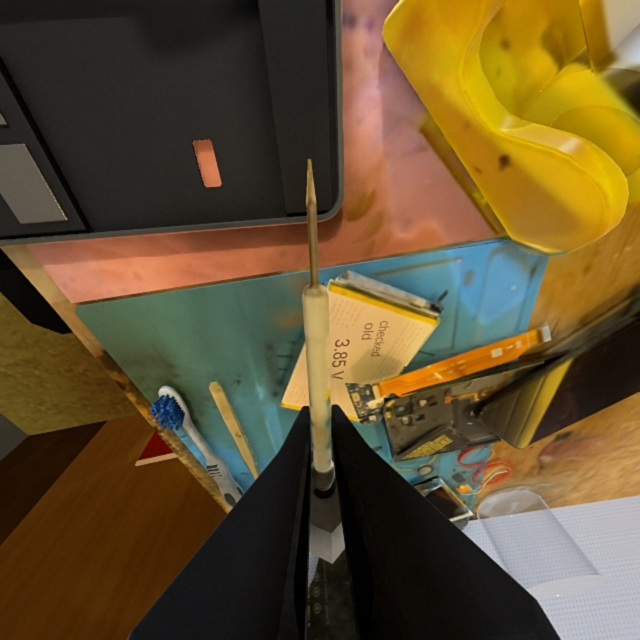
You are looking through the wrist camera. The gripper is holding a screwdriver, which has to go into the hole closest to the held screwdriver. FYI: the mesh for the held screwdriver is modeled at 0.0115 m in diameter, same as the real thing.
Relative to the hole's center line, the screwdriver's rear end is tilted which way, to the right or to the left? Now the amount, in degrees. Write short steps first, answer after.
Leading end at x=323, y=480
50 mm back along its center line: x=319, y=405
If it were straight, that would be at x=319, y=413
The difference has a component of 0.8 px to the right
At about 2.54 px/mm, that's 0.8 / 2.54 = 0.3 mm
Its rear end leans asin(0.3 / 50) = 0° that way
Answer: 0°

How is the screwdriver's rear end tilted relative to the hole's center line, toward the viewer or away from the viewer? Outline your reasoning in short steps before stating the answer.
If it were straight, the screwdriver would be seen about 25° from end-on
It's seen about 30° from end-on
Its rear end leans 30 - 25 = 5° away from the viewer, so its leading end points toward the viewer
Answer: away

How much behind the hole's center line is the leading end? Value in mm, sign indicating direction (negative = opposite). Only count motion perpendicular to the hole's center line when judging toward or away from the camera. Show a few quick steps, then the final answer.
Leading end at x=323, y=480, hole at x=323, y=483
Gap along the axis ≈ 25.6 mm
Pushed straight in, it lands at x=324, y=505
Its miss has a component of 21.3 px toward the viewer
Scale that way ≈ 2.03 px/mm
Offset = 21.3 / 2.03 = 10.5 mm
Answer: -10.5
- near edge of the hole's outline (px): x=324, y=498
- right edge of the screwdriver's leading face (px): x=333, y=480
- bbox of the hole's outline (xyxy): [310, 469, 336, 498]
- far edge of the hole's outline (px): x=322, y=469
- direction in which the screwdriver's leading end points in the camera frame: [0.03, 0.90, 0.43]
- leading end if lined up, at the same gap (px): x=321, y=459
